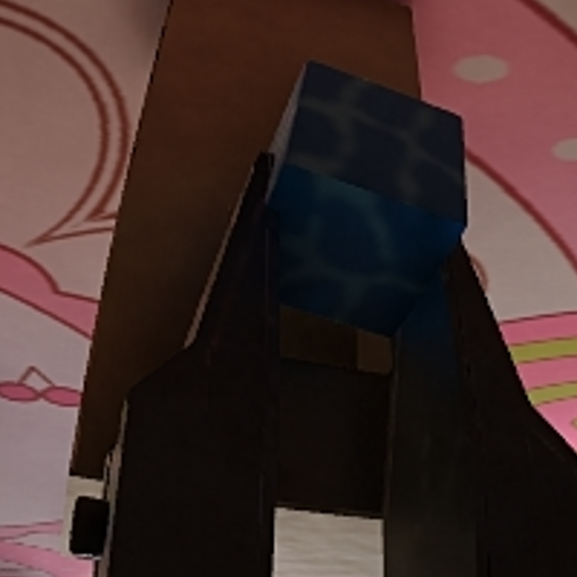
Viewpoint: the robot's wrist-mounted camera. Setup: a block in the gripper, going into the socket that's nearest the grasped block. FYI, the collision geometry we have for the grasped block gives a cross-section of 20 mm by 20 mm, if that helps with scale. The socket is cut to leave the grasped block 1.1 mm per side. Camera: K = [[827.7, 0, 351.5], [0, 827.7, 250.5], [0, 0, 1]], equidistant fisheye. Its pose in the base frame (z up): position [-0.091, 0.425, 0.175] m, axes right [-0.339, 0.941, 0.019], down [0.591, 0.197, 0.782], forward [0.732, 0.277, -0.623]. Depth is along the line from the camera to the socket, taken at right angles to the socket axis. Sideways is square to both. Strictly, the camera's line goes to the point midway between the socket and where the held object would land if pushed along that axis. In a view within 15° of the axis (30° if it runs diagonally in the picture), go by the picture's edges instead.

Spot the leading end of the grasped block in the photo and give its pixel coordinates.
[321, 256]

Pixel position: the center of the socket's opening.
[307, 285]

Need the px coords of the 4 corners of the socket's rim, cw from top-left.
[229, 202], [385, 236], [391, 375], [215, 344]

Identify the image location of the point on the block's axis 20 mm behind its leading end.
[384, 134]

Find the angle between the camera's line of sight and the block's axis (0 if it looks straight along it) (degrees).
47°

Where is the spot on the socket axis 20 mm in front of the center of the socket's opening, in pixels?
[362, 183]

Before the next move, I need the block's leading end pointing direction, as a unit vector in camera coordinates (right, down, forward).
[-0.36, 0.65, 0.67]

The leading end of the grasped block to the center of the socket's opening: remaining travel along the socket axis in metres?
0.0061 m

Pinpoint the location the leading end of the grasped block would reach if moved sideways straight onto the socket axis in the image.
[322, 258]

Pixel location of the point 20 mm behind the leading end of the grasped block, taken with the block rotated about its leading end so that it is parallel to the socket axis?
[381, 144]

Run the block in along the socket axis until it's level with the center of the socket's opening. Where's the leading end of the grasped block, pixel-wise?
[306, 284]

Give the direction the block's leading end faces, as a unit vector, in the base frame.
[1.00, -0.02, 0.09]

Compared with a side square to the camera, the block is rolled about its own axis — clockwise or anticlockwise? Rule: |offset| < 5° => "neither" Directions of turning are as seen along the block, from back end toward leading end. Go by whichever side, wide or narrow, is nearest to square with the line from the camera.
anticlockwise

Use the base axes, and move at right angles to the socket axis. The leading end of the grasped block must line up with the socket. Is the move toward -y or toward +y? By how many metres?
+y, 0.0001 m

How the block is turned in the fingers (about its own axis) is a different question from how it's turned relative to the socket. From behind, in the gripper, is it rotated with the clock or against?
with

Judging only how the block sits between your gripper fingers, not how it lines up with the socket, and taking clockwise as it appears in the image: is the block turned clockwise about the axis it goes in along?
Yes

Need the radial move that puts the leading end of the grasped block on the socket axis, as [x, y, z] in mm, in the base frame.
[0.0, 0.1, 0.2]

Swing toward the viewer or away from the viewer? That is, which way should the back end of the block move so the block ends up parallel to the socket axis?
toward

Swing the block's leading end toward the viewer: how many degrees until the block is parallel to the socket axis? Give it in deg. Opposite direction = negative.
-5

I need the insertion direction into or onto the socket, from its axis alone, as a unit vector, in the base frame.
[1.00, 0.00, 0.00]

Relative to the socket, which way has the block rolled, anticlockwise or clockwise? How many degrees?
clockwise, 7°

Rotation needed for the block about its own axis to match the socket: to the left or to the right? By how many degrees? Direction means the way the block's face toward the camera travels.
right, 7°

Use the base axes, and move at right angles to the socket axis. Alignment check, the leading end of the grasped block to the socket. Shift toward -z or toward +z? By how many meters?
+z, 0.0002 m
